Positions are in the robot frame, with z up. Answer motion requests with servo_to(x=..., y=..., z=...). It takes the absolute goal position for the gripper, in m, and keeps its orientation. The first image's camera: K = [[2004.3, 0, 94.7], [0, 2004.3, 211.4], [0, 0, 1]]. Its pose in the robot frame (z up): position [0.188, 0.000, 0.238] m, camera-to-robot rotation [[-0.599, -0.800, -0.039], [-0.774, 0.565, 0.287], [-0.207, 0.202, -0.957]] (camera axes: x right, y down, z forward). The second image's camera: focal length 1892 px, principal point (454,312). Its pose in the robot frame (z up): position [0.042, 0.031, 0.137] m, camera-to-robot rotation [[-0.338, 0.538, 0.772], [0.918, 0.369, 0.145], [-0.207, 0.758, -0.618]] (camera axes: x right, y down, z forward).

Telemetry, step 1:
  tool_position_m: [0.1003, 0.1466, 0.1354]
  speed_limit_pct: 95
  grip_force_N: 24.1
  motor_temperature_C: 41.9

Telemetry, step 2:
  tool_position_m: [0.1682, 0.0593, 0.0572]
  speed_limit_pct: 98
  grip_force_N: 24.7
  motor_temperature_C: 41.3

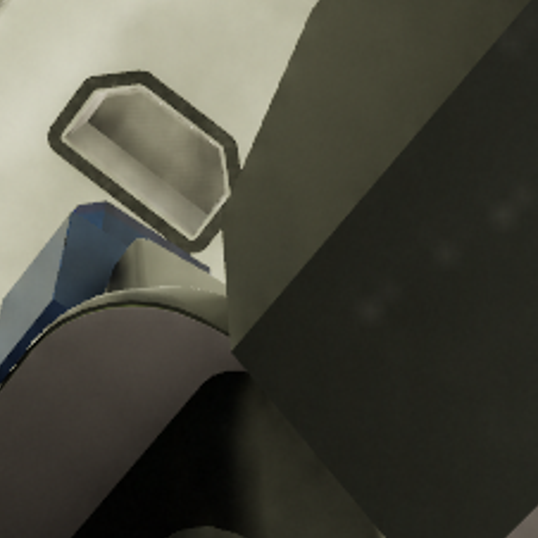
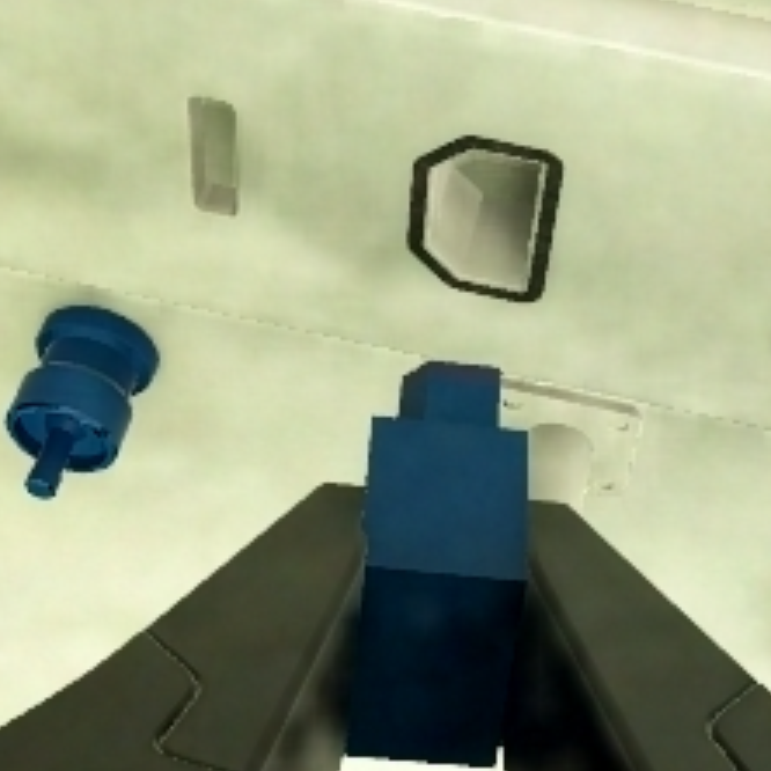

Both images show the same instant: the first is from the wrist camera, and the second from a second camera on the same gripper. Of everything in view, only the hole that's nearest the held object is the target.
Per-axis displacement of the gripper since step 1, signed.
[0.0679, -0.0873, -0.0782]
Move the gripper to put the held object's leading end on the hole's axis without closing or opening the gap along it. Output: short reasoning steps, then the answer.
Now at [0.1682, 0.0593, 0.0572]
Move by [0.0067, -0.0003, 0.0000]
x: 0.1682 + 0.0067 = 0.1749
y: 0.0593 - 0.0003 = 0.0590
z: 0.0572 + 0.0000 = 0.0572
Answer: servo_to(x=0.1749, y=0.0590, z=0.0572)
